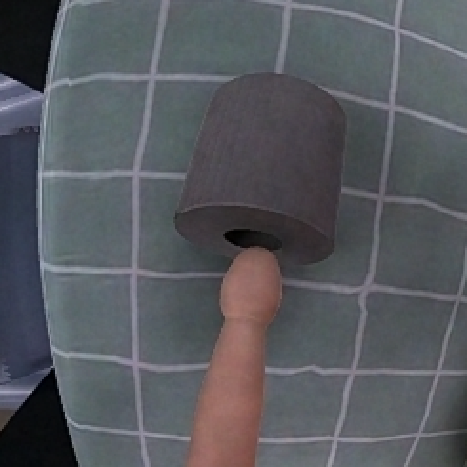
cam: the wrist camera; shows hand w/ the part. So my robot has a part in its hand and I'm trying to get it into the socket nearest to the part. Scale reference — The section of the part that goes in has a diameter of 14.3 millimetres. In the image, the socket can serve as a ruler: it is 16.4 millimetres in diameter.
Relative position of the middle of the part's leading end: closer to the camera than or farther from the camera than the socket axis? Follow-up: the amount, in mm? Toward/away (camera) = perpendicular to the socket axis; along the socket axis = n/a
10 mm closer
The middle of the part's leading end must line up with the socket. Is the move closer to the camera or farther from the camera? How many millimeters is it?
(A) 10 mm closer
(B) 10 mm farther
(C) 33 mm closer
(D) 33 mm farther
B
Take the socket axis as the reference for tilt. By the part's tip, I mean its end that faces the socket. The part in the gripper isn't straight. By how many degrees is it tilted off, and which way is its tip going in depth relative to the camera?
7.7°, tip away from the camera
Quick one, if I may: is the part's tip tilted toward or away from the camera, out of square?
Away
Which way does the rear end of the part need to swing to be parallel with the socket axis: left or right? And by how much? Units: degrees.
1.3° right
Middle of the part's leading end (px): (260, 249)
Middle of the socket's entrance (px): (252, 240)
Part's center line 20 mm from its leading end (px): (244, 328)
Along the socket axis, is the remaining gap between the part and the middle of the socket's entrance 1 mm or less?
No
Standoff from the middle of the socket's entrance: 5 mm
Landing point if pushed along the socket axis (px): (263, 229)
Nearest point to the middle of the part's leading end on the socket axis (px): (249, 259)
